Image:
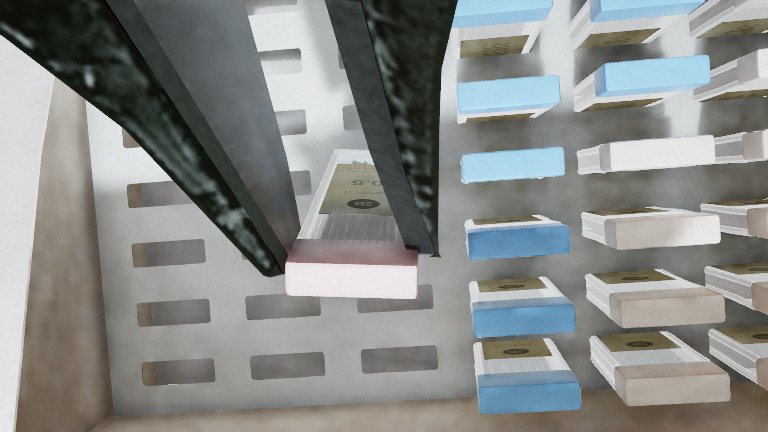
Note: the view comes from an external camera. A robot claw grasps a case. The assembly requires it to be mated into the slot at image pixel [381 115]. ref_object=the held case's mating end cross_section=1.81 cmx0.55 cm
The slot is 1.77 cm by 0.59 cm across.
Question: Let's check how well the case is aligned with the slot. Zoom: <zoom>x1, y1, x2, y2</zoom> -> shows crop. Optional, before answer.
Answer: <zoom>300, 20, 530, 250</zoom>
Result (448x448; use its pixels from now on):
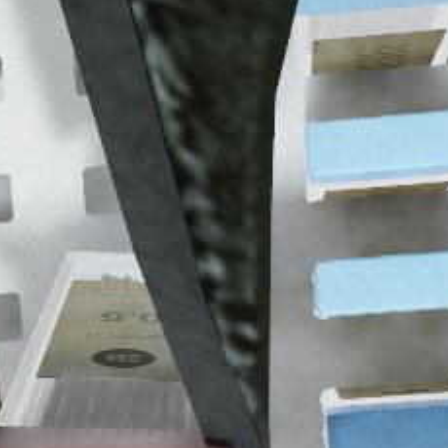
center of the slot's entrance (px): (157, 185)
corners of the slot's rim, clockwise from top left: (81, 166), (231, 153), (235, 204), (84, 216)
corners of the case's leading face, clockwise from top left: (66, 250), (226, 253), (224, 300), (66, 296)
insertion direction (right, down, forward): [0.08, -0.03, 1.00]
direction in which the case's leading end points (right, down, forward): [0.03, -0.29, 0.96]
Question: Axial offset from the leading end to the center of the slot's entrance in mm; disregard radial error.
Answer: Can't tell exactly from nearly end-on: roughly 0 to 15 mm. A look from the side would settle it.
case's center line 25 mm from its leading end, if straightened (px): (122, 267)
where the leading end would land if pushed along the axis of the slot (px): (151, 276)
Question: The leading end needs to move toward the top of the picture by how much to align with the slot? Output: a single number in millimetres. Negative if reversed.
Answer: 10.7
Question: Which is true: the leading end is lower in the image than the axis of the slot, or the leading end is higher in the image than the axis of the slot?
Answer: lower
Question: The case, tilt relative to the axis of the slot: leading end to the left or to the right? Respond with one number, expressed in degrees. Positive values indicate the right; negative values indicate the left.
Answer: -3
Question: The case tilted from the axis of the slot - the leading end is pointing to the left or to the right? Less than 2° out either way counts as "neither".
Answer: left
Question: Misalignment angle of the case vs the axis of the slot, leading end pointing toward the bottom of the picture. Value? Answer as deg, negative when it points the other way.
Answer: -15
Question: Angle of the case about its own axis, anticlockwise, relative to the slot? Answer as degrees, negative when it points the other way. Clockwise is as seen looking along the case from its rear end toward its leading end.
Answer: -6
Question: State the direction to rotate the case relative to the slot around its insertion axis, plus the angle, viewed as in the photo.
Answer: counterclockwise, 6°
